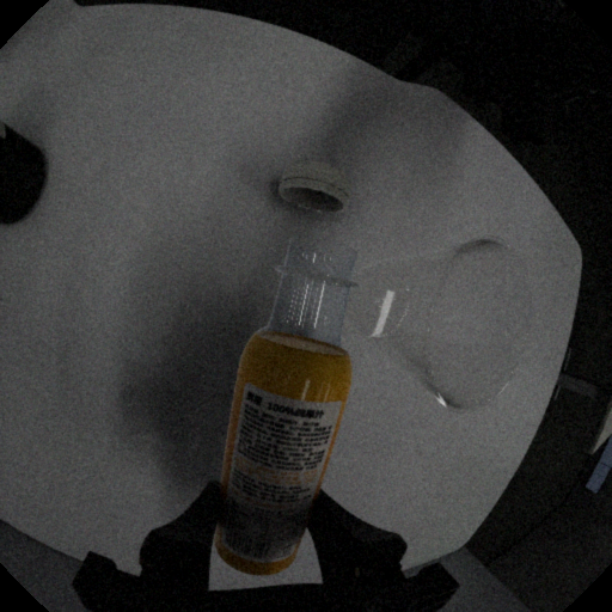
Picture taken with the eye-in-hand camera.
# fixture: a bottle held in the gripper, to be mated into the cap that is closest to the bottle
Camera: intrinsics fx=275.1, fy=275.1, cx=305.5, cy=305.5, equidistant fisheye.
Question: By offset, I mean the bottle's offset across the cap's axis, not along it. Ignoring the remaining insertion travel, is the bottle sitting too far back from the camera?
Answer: No.
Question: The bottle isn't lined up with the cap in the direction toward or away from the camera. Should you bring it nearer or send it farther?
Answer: Farther
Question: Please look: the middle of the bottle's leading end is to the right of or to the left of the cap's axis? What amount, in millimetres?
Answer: right, 10.9 mm
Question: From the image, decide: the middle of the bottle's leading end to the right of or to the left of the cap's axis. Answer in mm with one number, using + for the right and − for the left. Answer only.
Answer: 10.9
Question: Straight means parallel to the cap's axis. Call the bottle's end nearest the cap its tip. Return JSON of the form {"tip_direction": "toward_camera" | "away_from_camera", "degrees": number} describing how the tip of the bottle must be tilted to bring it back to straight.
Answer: {"tip_direction": "toward_camera", "degrees": 3}
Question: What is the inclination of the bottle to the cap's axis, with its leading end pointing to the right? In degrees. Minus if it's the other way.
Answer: -1
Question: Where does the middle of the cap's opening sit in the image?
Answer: (312,200)
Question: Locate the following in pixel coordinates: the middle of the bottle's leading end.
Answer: (323,247)
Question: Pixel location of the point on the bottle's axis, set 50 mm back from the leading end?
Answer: (300,352)
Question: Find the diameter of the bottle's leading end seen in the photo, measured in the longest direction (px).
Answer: 69 px
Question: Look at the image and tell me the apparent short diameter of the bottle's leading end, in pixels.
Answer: 15 px
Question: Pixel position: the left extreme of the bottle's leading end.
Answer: (290,239)
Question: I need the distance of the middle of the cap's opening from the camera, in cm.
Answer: 15.2 cm
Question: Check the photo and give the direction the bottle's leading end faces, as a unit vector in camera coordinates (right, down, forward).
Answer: [0.22, -0.98, -0.01]
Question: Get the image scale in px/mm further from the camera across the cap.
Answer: 0.6
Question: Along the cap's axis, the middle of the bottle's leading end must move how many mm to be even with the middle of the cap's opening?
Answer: 26.7 mm
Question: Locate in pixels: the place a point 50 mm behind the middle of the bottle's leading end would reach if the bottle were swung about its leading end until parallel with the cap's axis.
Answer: (299,350)
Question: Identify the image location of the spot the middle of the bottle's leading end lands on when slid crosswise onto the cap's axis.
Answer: (301,246)
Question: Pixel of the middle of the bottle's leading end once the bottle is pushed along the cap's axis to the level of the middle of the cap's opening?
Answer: (336,194)
